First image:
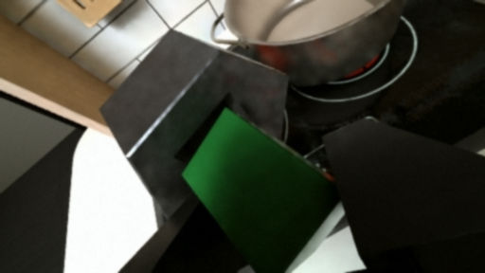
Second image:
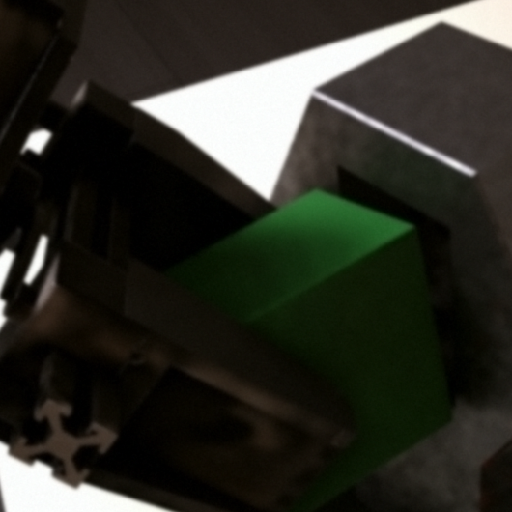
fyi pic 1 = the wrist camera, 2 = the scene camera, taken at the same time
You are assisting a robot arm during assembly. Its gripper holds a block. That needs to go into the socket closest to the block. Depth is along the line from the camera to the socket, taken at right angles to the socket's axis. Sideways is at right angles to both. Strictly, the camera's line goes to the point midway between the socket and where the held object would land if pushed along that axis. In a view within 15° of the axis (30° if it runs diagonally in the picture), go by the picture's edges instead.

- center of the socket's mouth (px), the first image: (230, 146)
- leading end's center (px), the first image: (236, 152)
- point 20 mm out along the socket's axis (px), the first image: (268, 179)
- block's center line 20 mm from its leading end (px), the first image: (274, 186)
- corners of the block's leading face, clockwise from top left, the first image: (225, 105), (275, 137), (244, 182), (180, 174)
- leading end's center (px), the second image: (385, 303)
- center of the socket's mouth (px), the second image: (396, 288)
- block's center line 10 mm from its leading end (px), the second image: (338, 330)
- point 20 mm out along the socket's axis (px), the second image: (303, 344)
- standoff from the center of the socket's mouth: 3 mm
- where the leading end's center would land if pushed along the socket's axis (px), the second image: (396, 296)
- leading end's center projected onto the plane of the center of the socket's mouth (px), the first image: (232, 149)
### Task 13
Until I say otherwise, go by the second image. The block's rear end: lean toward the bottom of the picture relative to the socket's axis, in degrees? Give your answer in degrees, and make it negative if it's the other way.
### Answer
-1
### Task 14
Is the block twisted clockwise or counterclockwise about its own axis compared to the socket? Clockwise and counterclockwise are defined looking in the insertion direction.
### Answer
counterclockwise
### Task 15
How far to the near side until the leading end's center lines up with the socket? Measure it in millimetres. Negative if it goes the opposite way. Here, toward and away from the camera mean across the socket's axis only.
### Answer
2
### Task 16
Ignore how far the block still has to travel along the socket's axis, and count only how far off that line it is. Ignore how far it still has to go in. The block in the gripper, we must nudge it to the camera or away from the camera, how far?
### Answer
To the camera, 2 mm.
